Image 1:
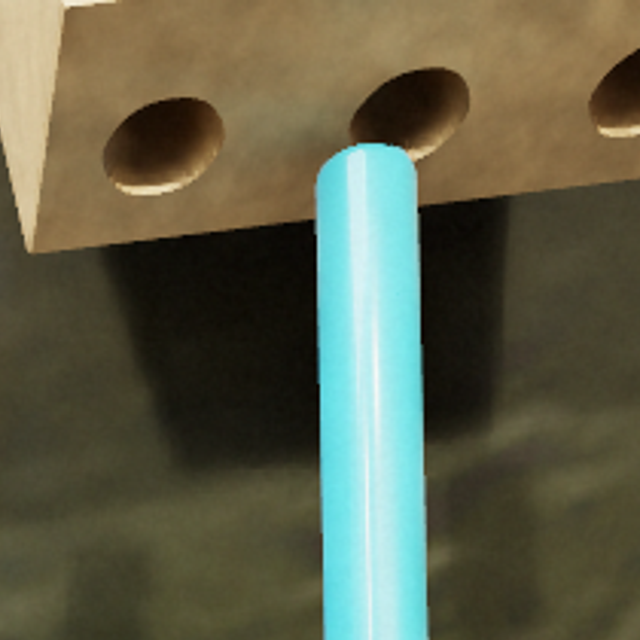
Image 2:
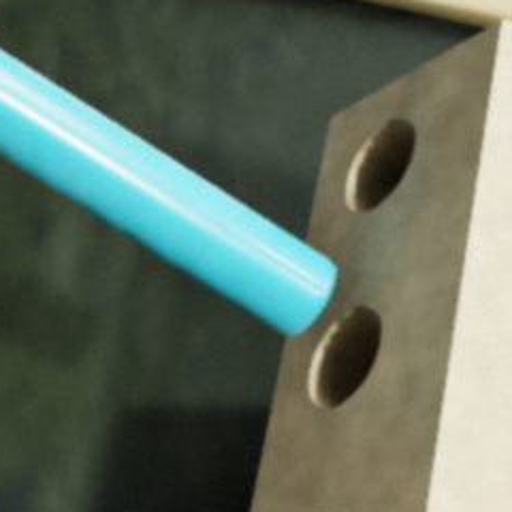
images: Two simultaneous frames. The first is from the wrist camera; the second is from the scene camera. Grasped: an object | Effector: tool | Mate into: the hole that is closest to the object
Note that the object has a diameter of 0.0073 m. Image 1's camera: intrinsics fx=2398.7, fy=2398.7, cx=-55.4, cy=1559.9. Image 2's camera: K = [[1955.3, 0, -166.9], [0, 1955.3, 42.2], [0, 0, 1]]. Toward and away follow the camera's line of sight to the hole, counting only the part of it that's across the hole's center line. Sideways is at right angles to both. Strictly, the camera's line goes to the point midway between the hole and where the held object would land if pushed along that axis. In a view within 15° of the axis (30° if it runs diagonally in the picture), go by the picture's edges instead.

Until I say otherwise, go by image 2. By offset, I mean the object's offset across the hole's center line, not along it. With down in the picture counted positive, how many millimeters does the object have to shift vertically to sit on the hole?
2.7 mm
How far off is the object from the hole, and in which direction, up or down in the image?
2.7 mm up
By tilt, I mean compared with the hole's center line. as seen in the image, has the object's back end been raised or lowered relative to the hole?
it's been raised.
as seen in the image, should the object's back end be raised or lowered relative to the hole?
it should be lowered.
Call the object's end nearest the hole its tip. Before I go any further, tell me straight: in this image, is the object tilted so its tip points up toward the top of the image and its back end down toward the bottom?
No
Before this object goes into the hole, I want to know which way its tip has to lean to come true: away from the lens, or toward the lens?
Away from the lens
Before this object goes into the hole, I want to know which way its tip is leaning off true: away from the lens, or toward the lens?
Toward the lens
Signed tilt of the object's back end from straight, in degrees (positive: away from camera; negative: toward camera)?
+11.8°
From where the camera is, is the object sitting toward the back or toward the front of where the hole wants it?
back
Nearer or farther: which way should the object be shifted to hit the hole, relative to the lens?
Nearer
